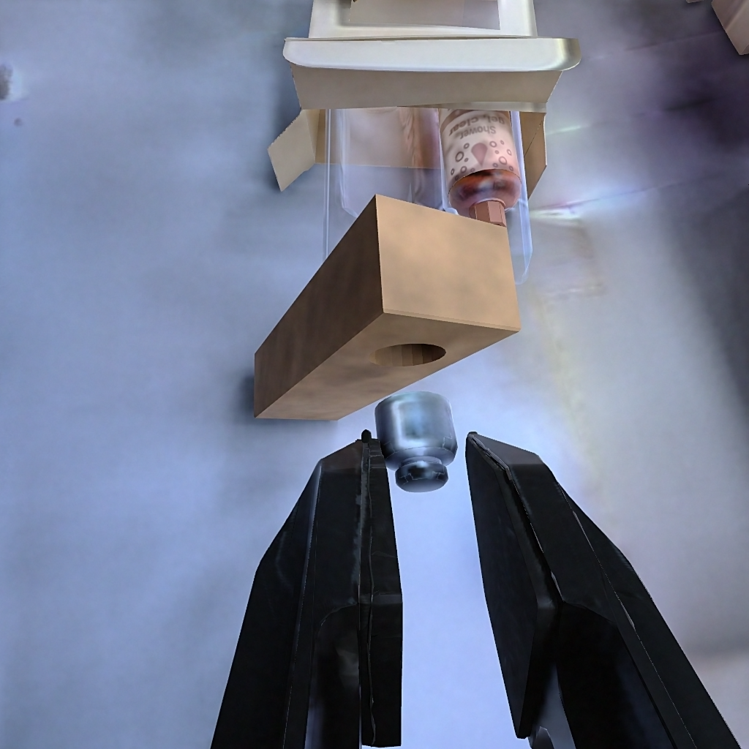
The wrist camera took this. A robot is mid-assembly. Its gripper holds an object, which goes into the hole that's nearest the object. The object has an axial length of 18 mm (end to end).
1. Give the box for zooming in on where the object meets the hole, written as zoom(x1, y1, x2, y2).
zoom(290, 290, 530, 530)
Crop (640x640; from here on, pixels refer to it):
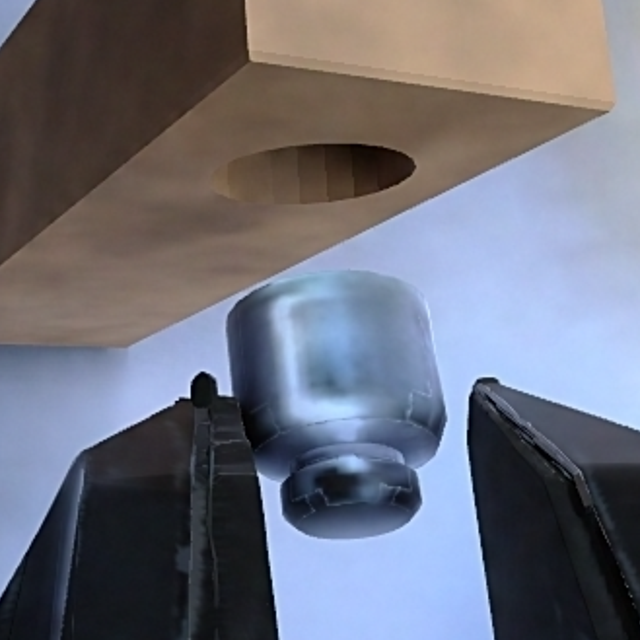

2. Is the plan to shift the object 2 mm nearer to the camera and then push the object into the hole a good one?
No. Swing the object's tail end 3° to the left and 17° further from the camera, pivoting on its leading end. Then make that move, and push it straight in.
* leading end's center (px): (326, 317)
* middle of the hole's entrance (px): (311, 176)
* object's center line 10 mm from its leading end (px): (340, 424)
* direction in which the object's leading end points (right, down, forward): [-0.07, -0.84, 0.53]
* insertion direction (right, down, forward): [-0.06, -0.96, 0.27]
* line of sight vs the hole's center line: 73°
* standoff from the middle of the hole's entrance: 12 mm
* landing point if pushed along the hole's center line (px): (316, 183)
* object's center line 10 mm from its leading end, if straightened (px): (335, 433)
